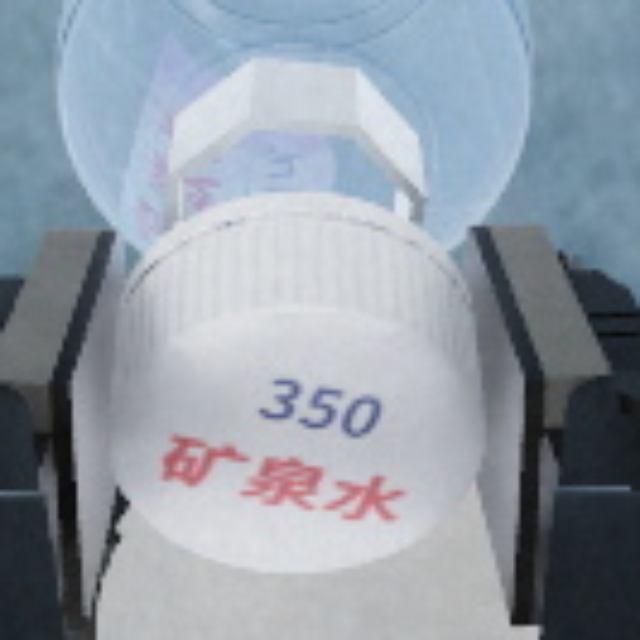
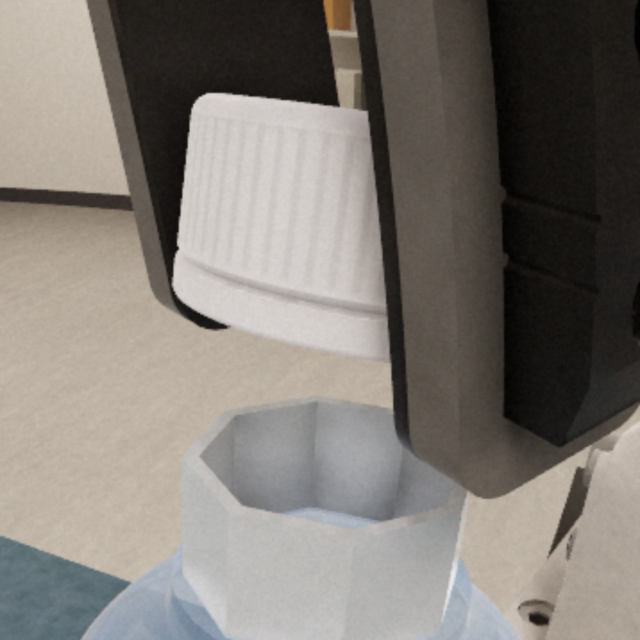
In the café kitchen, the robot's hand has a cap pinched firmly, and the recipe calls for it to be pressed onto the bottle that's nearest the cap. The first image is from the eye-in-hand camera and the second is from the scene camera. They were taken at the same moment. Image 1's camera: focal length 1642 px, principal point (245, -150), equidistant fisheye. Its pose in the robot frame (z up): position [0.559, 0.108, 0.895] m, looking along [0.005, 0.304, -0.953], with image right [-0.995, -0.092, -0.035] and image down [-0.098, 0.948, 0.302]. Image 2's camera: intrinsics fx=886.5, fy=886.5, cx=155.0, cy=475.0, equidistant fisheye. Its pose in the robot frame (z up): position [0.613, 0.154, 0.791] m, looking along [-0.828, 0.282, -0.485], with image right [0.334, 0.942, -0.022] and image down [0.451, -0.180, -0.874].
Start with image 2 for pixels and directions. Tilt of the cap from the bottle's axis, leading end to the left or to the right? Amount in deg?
left, 5 degrees
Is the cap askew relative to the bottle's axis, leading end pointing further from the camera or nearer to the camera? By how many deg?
nearer, 5 degrees
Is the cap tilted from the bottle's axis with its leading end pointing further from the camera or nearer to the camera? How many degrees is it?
nearer, 5 degrees
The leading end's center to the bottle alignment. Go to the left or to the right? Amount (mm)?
left, 1.5 mm
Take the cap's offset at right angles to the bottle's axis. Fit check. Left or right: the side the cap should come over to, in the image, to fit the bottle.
Left
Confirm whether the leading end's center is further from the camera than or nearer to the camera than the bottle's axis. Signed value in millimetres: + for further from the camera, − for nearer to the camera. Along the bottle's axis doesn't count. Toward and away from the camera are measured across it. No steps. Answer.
1.8
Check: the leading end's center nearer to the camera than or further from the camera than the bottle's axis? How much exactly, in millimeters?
further, 1.8 mm
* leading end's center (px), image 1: (295, 330)
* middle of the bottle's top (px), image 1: (291, 233)
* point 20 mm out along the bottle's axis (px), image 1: (289, 348)
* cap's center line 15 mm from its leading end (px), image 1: (297, 443)
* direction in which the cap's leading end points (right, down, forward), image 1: [0.01, -0.42, 0.91]
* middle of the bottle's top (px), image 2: (332, 456)
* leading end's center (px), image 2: (361, 308)
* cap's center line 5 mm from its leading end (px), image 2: (369, 252)
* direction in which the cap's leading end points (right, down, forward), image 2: [-0.08, 0.90, 0.42]
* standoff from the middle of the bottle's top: 13.8 mm
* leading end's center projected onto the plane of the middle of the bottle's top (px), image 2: (350, 449)
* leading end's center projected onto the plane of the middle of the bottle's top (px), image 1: (296, 253)
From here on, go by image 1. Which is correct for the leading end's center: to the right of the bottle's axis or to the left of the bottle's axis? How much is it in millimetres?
right, 0.5 mm
